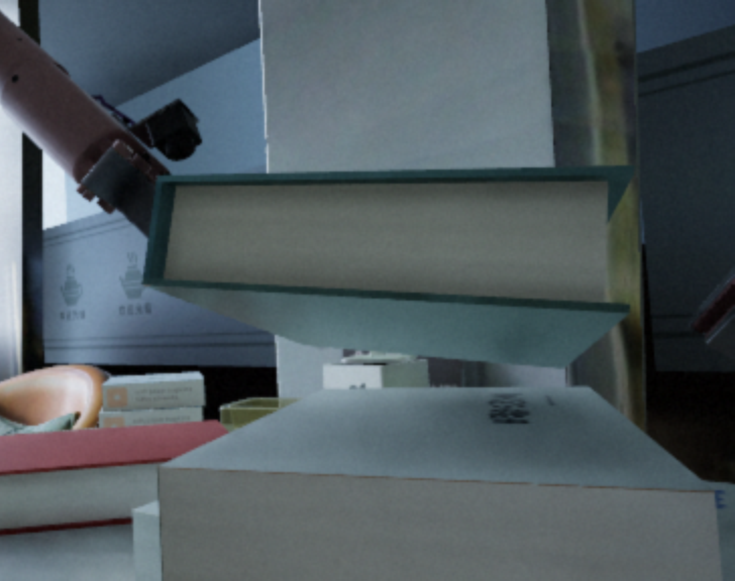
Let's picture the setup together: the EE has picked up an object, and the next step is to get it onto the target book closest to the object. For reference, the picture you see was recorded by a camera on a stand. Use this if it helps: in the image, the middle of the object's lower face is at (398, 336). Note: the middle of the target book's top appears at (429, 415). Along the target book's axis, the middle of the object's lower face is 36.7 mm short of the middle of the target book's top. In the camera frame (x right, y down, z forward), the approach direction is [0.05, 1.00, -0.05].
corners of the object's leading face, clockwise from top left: (141, 284), (629, 313), (563, 368), (303, 345)
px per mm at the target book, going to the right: 2.3
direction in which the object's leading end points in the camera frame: [-0.12, 0.98, -0.14]
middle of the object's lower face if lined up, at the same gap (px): (423, 335)
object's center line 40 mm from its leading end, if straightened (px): (392, 250)
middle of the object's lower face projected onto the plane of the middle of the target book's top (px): (403, 415)
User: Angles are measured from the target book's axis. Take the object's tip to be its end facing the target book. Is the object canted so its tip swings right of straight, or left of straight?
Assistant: Left
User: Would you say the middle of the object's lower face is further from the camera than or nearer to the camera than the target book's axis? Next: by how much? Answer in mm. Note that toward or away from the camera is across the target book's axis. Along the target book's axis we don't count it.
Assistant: Unclear from this view: probably between 17.0 mm nearer and 8.0 mm further. A closer look or another angle would help.
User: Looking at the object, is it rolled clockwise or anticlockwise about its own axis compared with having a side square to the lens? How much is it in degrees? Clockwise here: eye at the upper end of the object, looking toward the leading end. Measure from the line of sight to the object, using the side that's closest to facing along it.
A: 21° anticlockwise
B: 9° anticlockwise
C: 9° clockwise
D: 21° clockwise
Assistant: C
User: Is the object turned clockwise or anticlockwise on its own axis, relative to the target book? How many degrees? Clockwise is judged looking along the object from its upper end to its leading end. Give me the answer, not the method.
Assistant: clockwise, 1°
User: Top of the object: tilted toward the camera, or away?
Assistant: Away
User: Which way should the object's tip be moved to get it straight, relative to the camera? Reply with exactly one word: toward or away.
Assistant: away
